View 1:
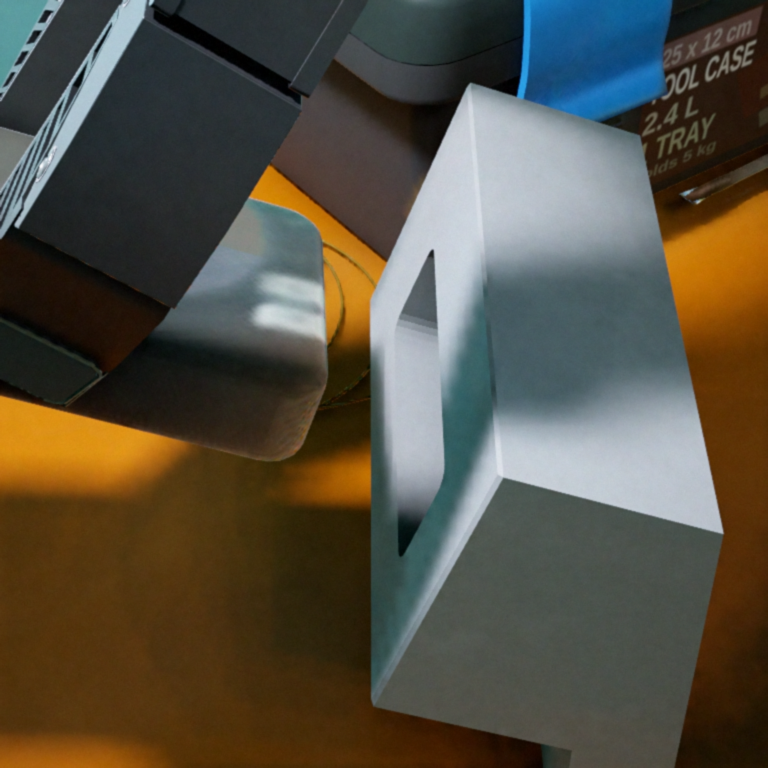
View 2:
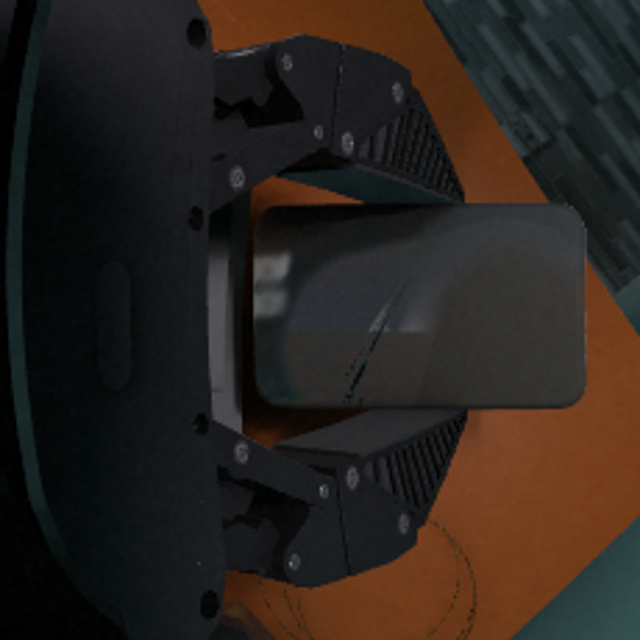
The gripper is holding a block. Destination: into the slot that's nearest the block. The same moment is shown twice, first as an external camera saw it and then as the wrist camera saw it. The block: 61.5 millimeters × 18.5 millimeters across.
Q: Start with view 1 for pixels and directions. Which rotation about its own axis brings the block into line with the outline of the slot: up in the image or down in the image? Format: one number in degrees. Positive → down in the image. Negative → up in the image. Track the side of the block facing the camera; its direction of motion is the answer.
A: 7
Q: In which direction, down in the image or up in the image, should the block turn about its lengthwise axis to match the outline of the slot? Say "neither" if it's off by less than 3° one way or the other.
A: down
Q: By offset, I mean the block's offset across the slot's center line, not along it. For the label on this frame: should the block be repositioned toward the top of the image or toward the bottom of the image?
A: Bottom
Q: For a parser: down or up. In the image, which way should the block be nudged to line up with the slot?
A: down
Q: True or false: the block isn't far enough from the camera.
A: False
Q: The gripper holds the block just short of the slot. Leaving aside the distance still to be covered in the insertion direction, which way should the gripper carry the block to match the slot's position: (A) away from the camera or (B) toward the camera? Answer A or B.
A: B
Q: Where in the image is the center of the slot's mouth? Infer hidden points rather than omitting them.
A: (417, 394)
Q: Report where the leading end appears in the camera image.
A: (313, 337)
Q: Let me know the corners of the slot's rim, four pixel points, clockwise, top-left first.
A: (433, 242), (445, 478), (398, 565), (394, 326)
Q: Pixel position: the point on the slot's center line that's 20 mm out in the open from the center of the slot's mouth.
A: (314, 367)
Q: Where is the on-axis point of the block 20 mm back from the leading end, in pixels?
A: (208, 309)
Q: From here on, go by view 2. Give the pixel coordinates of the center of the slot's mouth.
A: (211, 290)
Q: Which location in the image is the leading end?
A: (261, 305)
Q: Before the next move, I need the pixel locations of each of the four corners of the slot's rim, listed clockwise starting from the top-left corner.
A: (206, 183), (233, 202), (224, 392), (192, 391)
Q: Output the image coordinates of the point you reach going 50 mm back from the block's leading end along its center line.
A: (407, 306)
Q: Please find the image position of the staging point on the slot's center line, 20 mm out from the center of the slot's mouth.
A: (262, 290)
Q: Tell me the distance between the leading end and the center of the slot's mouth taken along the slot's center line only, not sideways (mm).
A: 21 mm
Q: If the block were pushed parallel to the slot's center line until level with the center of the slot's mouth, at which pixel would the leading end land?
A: (207, 305)
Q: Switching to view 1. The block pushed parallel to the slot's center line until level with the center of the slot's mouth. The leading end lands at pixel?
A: (421, 366)
